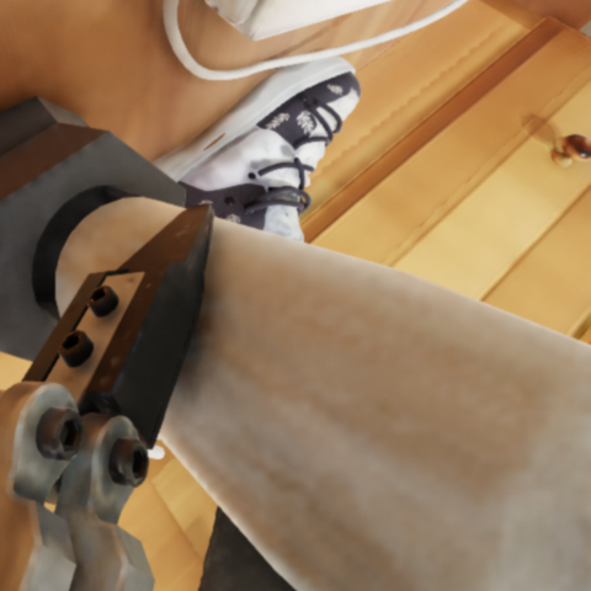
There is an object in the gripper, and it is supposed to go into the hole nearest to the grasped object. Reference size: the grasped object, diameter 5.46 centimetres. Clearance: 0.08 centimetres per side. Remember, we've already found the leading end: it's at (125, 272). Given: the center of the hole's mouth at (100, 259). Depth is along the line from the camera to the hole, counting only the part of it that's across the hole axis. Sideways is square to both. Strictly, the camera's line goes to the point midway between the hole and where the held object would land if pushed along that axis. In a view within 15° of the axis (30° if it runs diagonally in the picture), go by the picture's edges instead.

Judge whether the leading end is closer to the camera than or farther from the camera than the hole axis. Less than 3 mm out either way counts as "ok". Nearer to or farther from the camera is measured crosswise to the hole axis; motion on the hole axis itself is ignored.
ok
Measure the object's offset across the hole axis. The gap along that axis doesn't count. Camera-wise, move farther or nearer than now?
Nearer
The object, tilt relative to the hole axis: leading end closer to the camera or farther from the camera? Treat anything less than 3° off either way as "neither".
farther
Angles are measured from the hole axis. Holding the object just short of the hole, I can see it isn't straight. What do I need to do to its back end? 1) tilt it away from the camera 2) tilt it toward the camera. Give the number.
1
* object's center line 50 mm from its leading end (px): (216, 329)
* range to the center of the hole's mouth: 18.1 cm
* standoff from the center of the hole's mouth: 14.6 mm
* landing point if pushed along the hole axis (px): (102, 259)
